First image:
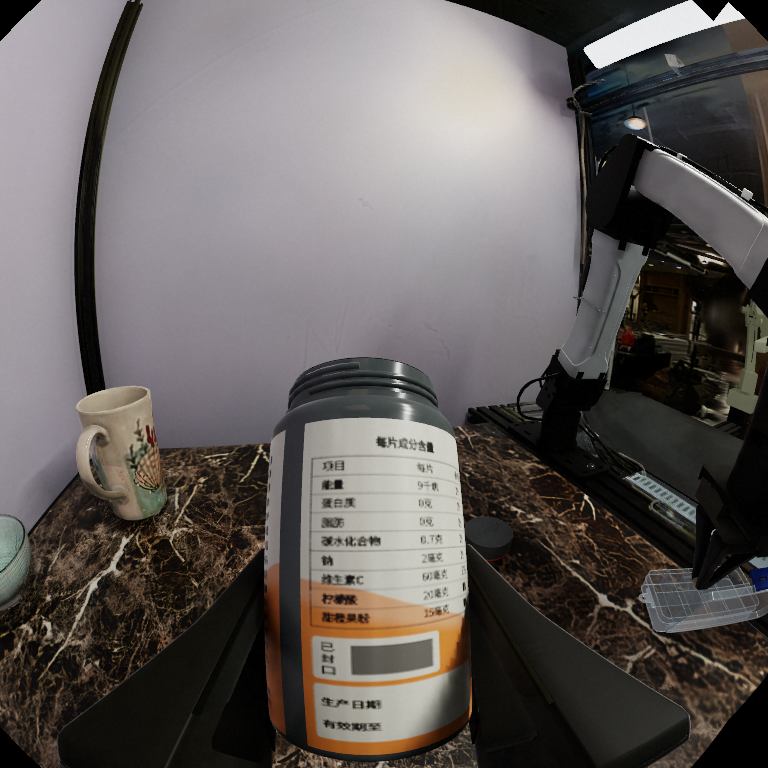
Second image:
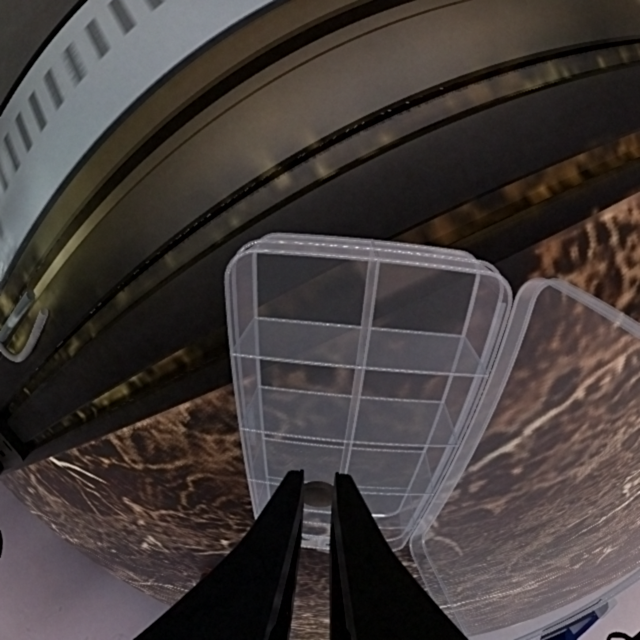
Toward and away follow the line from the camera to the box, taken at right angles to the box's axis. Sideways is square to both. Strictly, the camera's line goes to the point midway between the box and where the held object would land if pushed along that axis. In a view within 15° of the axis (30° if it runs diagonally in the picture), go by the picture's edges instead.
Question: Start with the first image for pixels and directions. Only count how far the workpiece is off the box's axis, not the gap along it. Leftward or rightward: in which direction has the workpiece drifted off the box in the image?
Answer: Leftward
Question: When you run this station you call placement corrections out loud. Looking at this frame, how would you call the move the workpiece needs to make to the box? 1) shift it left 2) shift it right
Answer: 2
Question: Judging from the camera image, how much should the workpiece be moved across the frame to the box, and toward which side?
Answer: 2 mm toward the right
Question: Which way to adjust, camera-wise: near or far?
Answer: Far.
